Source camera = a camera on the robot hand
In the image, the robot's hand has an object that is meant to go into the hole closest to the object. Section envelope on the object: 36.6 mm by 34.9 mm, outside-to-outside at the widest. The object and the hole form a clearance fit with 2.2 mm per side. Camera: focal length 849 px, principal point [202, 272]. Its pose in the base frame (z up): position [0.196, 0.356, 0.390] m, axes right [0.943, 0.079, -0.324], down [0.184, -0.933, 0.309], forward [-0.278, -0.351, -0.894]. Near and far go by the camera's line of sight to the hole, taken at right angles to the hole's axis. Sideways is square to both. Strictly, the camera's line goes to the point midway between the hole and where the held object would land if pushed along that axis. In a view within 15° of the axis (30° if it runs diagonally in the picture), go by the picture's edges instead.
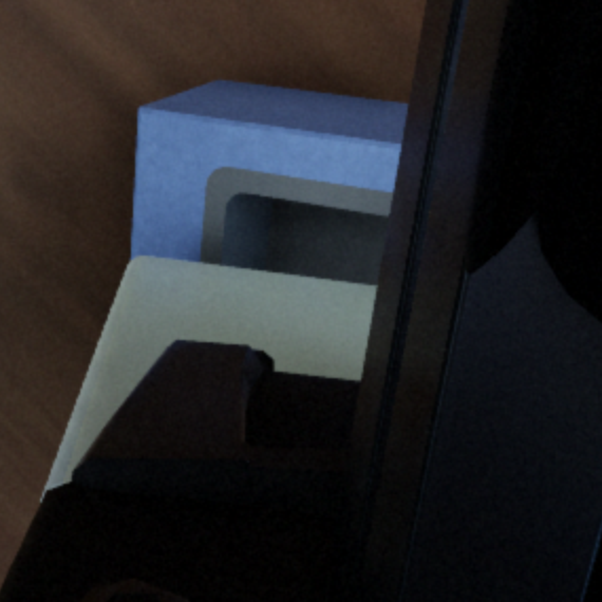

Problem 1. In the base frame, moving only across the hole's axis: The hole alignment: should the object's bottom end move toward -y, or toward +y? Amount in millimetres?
+y, 6.2 mm
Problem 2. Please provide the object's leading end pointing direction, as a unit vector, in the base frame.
[-0.24, -0.10, -0.97]
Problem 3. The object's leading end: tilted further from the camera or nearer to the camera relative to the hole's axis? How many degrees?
Further, 9.7 degrees
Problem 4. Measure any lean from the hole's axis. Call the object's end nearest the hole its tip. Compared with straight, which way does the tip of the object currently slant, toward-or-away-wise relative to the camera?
Away from the camera
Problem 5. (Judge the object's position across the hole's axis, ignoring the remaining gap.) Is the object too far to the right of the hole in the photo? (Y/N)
N
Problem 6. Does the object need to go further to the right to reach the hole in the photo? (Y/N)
Y
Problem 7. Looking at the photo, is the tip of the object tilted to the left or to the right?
To the left.
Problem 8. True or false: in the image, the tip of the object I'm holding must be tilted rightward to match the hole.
True
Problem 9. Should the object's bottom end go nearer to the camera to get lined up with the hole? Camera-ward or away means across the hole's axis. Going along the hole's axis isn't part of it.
Yes
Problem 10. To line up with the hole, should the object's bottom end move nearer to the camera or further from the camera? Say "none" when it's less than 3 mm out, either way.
Nearer
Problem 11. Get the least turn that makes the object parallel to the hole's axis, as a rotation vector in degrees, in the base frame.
[6, -14, 0]
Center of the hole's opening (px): [352, 360]
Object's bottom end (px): [244, 397]
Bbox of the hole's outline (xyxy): [202, 190, 539, 525]
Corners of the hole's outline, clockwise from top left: [227, 190], [539, 241], [473, 525], [202, 454]
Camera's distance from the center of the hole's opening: 11.7 cm
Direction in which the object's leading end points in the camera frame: [0.08, -0.25, 0.96]
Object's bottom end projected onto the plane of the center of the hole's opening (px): [255, 379]
